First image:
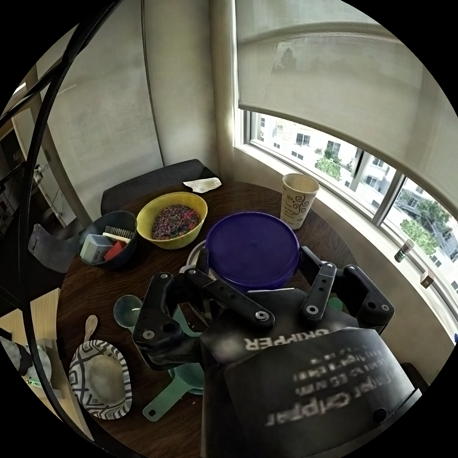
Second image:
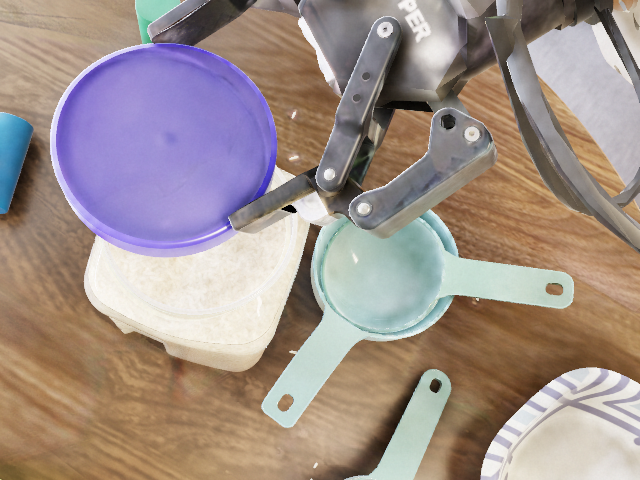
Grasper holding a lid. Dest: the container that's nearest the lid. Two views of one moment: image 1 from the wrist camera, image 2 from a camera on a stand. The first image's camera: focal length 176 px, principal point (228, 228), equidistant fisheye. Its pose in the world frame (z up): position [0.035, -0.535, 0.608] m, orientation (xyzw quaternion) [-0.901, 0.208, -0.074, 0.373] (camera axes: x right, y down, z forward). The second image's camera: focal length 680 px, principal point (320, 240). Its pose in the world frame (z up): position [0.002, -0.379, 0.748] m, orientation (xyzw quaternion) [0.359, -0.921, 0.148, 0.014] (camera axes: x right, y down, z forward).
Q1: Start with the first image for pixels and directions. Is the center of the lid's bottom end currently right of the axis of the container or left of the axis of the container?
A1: Right
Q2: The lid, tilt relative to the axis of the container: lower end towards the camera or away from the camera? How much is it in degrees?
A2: 1° away
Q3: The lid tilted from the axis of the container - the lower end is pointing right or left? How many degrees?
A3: 0°
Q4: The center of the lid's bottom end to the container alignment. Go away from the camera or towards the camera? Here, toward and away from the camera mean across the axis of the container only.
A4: Towards
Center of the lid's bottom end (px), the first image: (252, 252)
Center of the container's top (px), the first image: (225, 264)
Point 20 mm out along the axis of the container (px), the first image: (224, 253)
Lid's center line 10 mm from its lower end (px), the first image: (253, 246)
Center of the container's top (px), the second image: (200, 218)
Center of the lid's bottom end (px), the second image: (168, 153)
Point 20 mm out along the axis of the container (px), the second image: (198, 204)
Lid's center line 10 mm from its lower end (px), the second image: (166, 144)
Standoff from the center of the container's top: 15.1 mm
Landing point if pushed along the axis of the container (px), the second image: (170, 166)
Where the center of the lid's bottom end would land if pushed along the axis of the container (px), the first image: (251, 260)
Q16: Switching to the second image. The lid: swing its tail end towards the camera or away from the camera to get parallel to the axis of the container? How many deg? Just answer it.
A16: 0°
